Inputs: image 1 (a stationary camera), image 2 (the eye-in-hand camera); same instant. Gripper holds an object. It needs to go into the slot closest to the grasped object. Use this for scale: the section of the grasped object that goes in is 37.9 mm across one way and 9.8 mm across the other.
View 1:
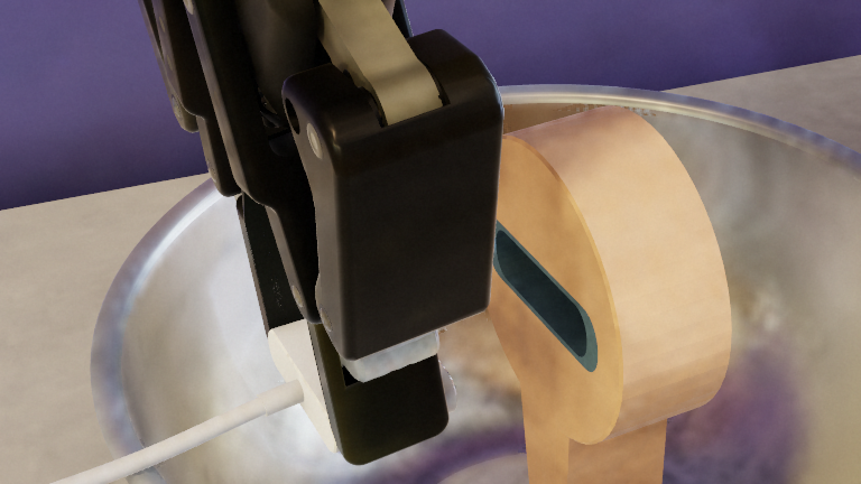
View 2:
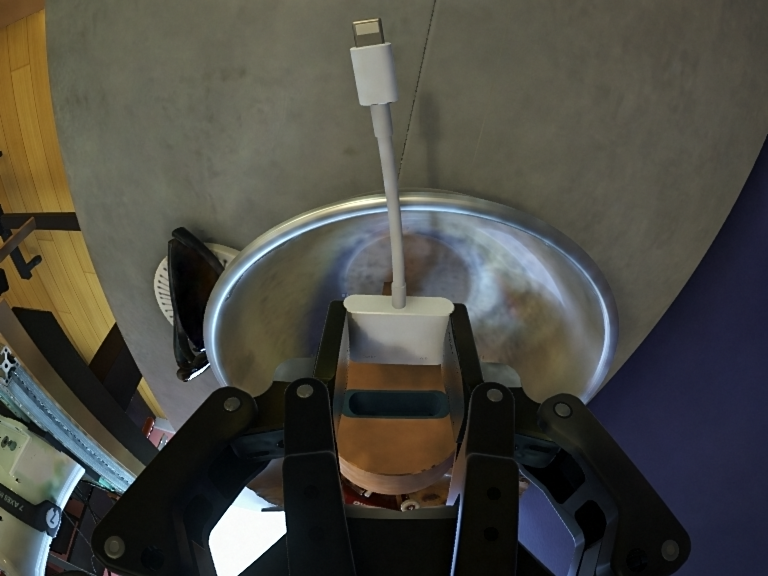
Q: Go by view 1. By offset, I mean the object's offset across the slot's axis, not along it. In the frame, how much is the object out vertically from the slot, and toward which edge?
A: 3.9 mm, toward the bottom edge

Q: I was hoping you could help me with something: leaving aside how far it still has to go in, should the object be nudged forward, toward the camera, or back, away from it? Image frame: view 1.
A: forward

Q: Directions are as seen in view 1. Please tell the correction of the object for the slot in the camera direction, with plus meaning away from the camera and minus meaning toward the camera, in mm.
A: -3.0 mm

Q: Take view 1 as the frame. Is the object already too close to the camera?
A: No
